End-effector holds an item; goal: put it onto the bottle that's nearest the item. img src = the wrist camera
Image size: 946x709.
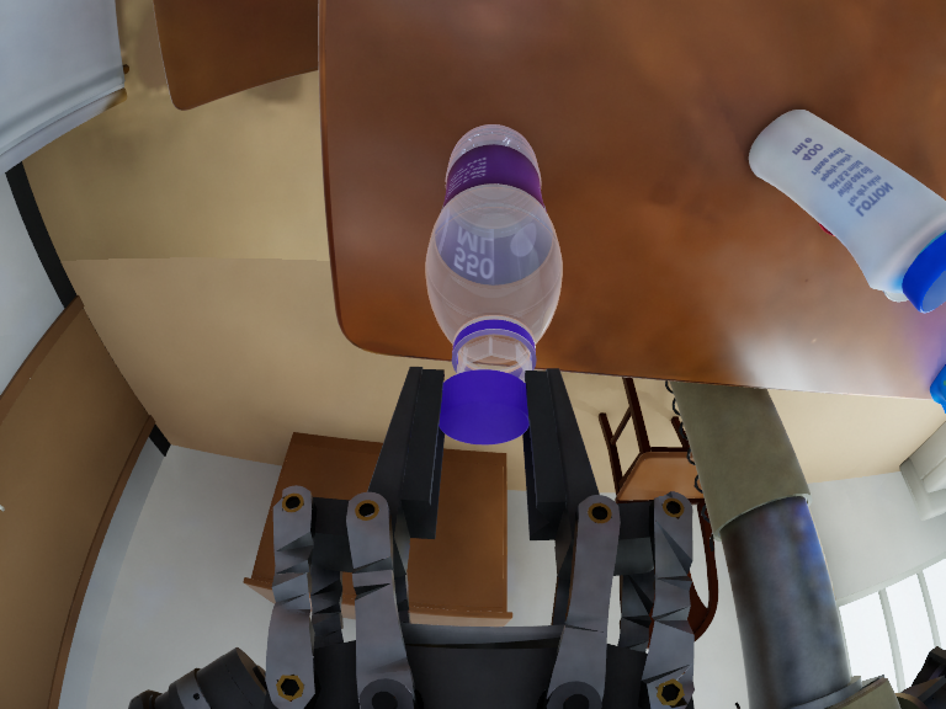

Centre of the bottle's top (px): x=494, y=379
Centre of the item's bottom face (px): x=484, y=396
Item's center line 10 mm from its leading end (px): x=483, y=420
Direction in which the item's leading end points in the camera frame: [0.02, -0.78, 0.62]
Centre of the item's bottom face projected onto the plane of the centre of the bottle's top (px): x=484, y=386
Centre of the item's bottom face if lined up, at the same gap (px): x=494, y=390

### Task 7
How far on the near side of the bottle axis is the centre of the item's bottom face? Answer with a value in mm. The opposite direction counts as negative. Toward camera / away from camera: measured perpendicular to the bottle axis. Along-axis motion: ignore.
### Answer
-3.6

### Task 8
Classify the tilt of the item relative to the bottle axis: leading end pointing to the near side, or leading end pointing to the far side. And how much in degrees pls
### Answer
Near side, 6°

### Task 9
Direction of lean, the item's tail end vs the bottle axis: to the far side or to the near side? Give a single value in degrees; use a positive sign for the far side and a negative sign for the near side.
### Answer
6
